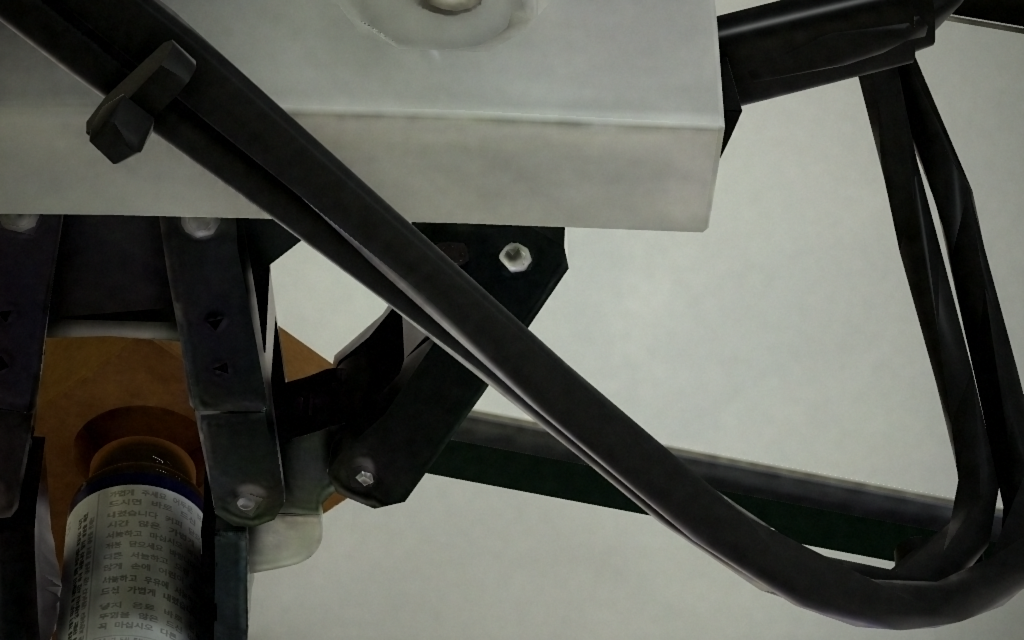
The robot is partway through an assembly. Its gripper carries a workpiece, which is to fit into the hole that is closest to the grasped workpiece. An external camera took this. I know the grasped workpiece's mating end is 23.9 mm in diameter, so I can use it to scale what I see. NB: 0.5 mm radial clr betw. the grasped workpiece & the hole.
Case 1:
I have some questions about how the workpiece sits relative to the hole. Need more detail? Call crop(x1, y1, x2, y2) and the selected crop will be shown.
crop(0, 260, 380, 640)
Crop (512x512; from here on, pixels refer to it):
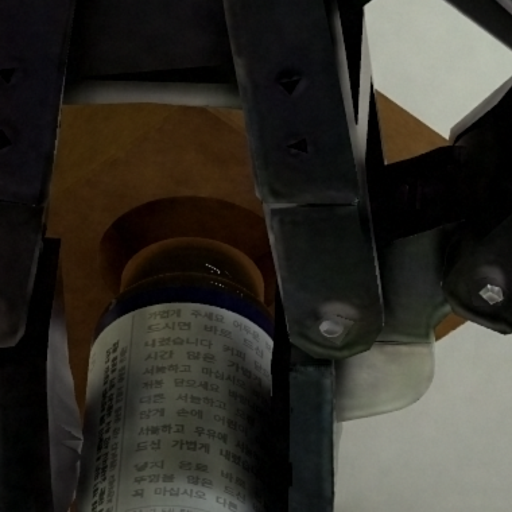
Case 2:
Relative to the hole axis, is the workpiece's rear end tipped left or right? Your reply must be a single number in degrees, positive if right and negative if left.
0
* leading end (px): (192, 286)
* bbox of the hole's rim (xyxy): [97, 195, 291, 327]
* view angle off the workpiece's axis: 47°
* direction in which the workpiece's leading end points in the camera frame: [-0.02, -0.70, 0.71]
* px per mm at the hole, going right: 7.8
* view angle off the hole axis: 47°
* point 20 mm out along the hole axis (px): (184, 379)
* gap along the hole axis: 4.6 mm
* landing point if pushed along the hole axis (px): (194, 259)
